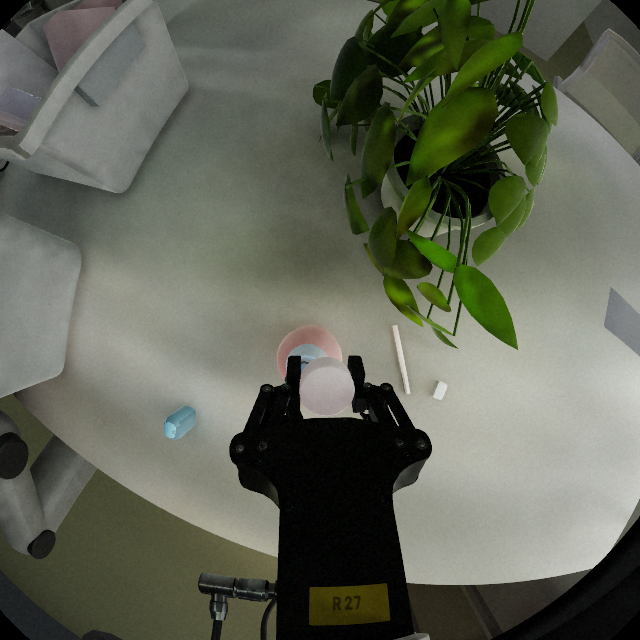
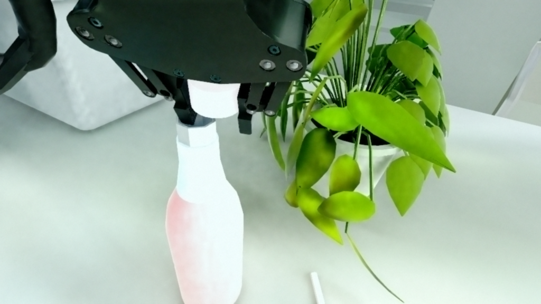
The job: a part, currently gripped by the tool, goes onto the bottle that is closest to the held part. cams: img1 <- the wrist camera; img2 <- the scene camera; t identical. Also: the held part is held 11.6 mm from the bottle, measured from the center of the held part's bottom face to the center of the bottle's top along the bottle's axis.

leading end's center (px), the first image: (325, 381)
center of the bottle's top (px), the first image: (304, 380)
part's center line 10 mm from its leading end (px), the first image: (326, 387)
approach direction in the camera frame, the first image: [0.00, 0.00, 1.00]
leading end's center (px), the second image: (217, 102)
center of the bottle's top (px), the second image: (195, 118)
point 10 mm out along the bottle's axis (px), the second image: (194, 103)
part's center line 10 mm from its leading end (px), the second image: (216, 87)
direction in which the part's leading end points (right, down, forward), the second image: [-0.10, 0.69, 0.72]
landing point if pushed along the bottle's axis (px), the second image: (217, 119)
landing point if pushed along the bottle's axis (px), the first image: (325, 377)
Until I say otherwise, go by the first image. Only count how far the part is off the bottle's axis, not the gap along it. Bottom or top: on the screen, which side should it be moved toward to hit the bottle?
bottom
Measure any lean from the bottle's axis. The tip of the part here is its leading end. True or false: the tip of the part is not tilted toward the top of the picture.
False
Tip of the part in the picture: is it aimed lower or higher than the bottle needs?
higher
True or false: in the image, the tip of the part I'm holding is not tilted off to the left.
False
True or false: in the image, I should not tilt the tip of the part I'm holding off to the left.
True
